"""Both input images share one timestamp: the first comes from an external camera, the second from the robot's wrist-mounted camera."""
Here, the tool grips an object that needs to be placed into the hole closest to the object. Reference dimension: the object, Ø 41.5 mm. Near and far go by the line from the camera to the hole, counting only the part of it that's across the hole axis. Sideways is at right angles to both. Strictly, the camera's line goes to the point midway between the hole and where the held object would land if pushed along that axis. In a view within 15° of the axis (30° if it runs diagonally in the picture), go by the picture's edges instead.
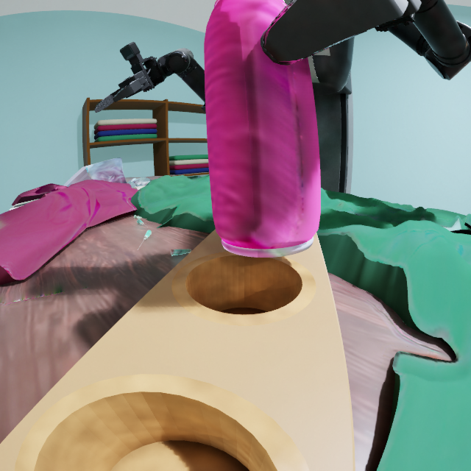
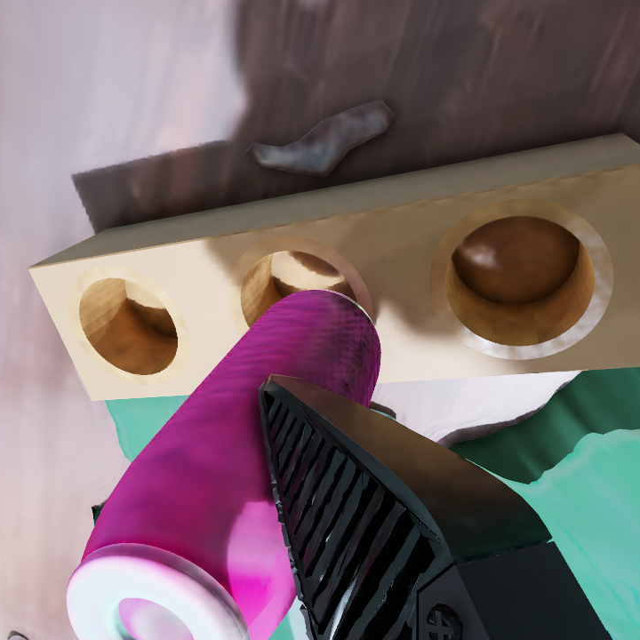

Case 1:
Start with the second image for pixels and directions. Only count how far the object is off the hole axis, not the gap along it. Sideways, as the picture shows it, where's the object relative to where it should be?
Too far right

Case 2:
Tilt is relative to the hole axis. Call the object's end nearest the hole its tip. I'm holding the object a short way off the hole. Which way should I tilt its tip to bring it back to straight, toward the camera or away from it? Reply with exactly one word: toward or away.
toward
